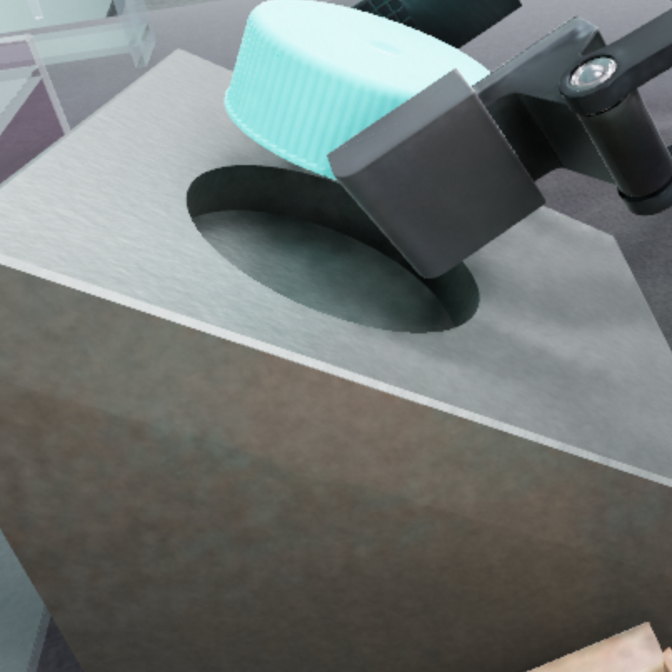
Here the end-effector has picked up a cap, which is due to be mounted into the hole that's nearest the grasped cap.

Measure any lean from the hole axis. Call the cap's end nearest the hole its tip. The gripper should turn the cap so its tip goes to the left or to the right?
So the tip goes to the left.
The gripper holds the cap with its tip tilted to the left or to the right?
The tip is tilted to the right.
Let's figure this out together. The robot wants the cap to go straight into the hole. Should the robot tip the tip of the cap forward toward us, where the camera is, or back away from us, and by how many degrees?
Forward toward us, 4 degrees.
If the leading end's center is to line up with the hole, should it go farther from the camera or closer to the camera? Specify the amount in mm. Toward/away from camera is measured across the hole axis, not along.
closer, 8 mm
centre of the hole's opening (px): (343, 242)
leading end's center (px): (358, 133)
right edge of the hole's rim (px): (479, 299)
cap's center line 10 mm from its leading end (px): (379, 66)
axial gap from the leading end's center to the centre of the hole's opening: 12 mm
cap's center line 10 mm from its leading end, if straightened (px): (388, 68)
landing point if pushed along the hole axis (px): (324, 208)
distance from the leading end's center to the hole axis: 9 mm
